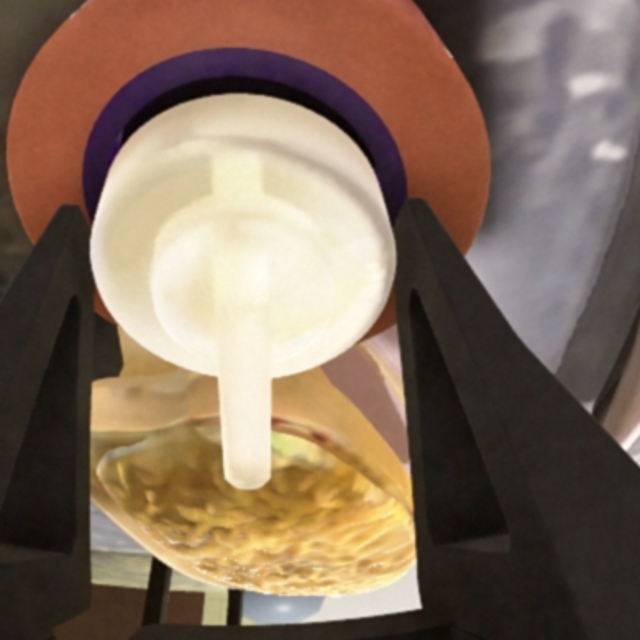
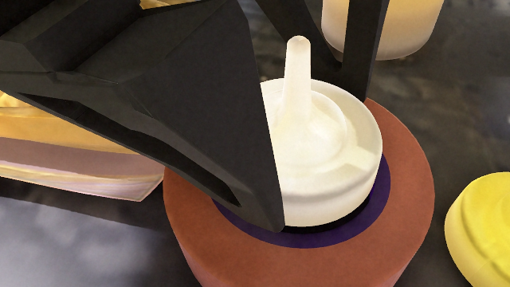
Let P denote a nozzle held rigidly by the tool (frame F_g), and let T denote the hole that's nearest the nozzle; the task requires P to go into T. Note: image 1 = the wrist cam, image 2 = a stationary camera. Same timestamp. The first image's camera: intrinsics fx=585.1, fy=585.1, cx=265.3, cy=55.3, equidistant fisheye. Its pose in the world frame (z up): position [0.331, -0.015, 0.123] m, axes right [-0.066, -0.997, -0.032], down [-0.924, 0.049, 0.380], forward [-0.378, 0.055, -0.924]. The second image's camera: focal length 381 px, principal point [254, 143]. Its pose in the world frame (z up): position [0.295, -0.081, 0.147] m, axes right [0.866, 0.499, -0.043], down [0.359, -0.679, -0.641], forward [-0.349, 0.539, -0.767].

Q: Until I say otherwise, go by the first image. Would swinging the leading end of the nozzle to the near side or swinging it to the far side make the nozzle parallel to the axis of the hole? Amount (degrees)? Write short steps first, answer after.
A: Leading end at [242, 224]
50 mm back along its center line: [246, 455]
If it were straight, that would be at [218, 458]
The difference has a component of 4.8 px to the near side
At about 3.45 px/mm, that's 4.8 / 3.45 = 1.4 mm
Its back end leans asin(1.4 / 50) = 2° that way, so its leading end points to the far side
Answer: near side, 2 degrees
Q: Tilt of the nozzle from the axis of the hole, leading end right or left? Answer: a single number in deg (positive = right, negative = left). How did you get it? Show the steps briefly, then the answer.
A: Leading end at [242, 224]
50 mm back along its center line: [246, 455]
If it were straight, that would be at [218, 458]
The difference has a component of 26.8 px right
At about 7.91 px/mm, that's 26.8 / 7.91 = 3.4 mm
Its back end leans asin(3.4 / 50) = 4° that way, so its leading end points left
Answer: -4
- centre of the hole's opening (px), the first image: [243, 211]
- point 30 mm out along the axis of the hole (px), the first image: [230, 324]
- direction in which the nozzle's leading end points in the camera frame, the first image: [-0.04, -0.36, 0.93]
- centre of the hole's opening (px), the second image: [295, 166]
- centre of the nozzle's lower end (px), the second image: [295, 159]
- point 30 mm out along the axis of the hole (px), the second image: [298, 109]
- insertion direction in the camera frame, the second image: [0.04, 0.64, 0.77]
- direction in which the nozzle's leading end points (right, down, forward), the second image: [0.07, 0.58, 0.81]
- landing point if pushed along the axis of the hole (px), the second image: [294, 166]
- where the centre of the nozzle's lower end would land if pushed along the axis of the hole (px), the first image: [244, 211]
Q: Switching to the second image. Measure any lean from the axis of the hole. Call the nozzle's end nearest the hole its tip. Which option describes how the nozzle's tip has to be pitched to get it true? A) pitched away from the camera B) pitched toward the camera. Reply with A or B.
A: B
